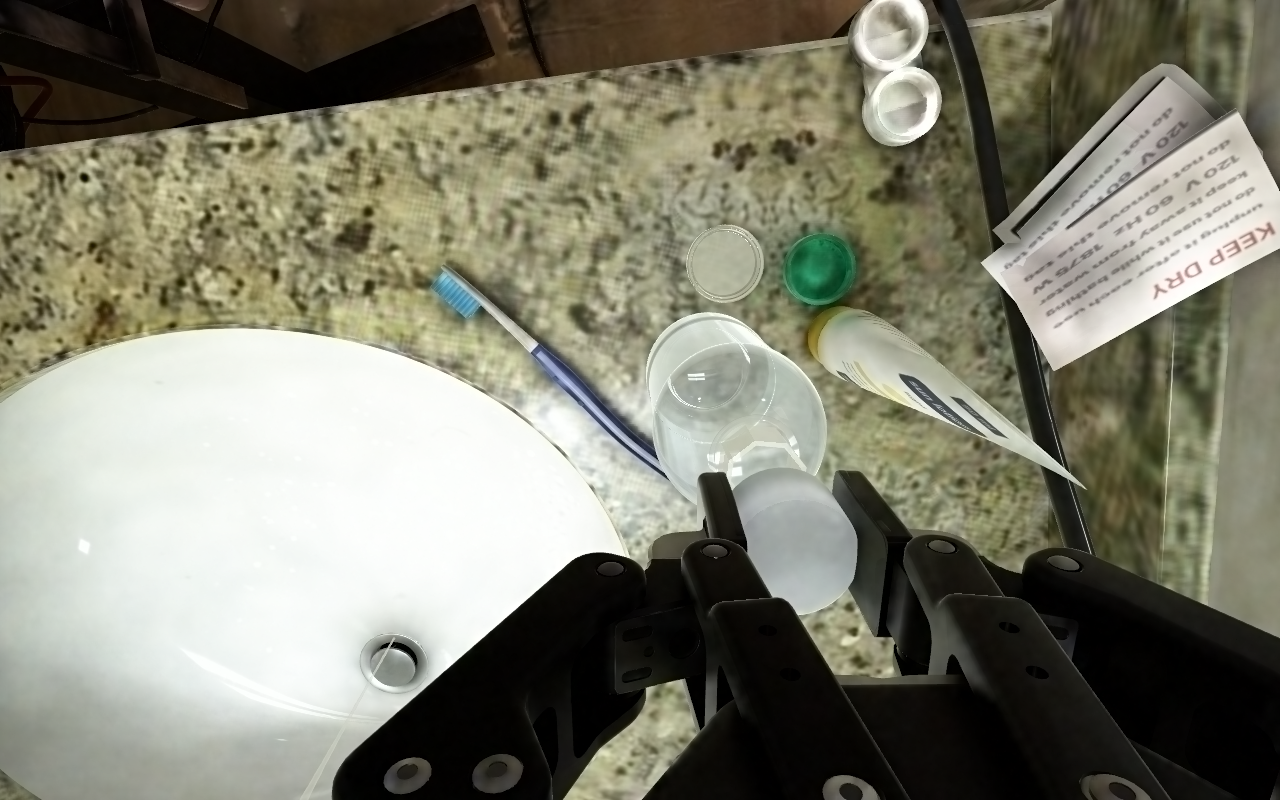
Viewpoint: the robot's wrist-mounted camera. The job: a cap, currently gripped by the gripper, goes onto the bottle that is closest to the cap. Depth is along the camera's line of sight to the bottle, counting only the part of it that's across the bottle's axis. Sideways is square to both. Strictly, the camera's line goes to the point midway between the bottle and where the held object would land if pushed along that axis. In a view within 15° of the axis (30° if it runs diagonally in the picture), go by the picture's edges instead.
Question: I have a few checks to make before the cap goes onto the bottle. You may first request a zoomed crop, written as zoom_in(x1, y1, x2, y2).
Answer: zoom_in(670, 370, 910, 610)
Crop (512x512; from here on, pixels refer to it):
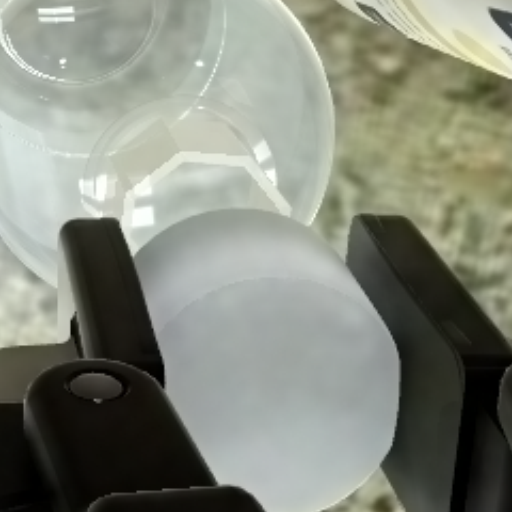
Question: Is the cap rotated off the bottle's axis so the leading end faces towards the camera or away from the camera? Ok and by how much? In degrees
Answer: Towards, 1 degree
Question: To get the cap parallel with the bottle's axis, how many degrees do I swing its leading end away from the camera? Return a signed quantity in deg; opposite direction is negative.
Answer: +1
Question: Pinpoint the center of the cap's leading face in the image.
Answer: (231, 327)
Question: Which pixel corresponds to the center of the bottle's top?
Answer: (203, 233)
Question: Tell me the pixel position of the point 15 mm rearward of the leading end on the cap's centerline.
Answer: (261, 389)
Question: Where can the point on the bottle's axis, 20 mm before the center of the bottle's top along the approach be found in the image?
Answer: (234, 292)
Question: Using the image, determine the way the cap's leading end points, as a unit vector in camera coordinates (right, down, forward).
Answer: [-0.01, -0.26, 0.97]
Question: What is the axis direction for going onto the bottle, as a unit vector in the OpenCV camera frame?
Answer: [0.00, -0.24, 0.97]
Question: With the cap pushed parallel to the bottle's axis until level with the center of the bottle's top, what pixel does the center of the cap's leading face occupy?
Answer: (189, 239)
